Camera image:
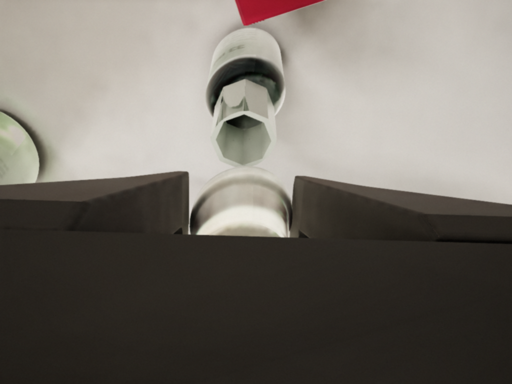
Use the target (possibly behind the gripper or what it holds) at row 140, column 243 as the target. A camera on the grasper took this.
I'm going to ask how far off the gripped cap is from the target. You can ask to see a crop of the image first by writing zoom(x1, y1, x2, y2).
zoom(100, 70, 340, 310)
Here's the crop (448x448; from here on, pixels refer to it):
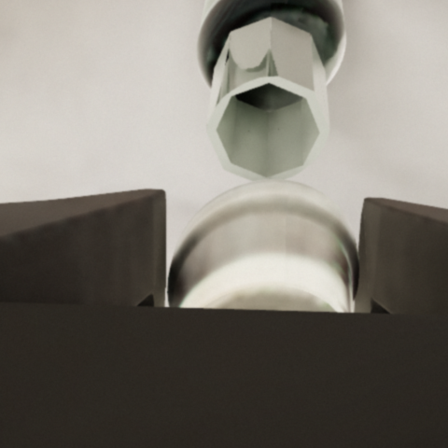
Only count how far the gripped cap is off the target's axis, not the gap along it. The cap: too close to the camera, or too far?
Too far
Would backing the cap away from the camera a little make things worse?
Yes
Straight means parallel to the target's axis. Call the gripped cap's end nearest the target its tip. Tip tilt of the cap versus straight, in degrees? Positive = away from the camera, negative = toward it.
+11°
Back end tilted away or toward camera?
toward
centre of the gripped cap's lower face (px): (264,261)
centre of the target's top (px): (268,131)
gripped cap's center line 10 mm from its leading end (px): (263,292)
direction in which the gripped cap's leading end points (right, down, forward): [-0.01, -0.32, 0.95]
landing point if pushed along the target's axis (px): (267,148)
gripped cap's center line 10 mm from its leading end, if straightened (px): (262,308)
